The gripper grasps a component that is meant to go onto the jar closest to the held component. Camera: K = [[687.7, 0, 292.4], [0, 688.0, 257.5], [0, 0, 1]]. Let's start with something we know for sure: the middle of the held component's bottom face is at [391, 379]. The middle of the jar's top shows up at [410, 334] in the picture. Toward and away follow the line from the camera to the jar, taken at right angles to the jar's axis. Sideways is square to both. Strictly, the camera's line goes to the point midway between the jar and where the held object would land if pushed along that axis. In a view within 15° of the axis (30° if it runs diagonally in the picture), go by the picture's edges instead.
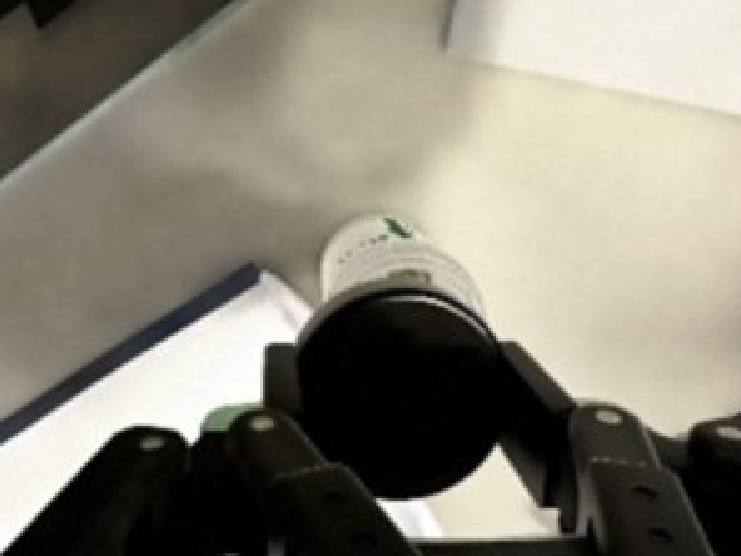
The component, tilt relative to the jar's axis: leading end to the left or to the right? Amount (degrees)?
2° left
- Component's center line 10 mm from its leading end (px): [398, 393]
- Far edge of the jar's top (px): [439, 402]
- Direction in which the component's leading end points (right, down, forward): [-0.02, -0.16, 0.99]
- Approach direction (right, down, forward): [0.03, -0.16, 0.99]
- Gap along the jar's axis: 28.2 mm
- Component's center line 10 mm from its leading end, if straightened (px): [396, 393]
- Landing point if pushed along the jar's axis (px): [380, 345]
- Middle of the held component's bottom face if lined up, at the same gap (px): [427, 366]
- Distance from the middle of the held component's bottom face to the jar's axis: 8.9 mm
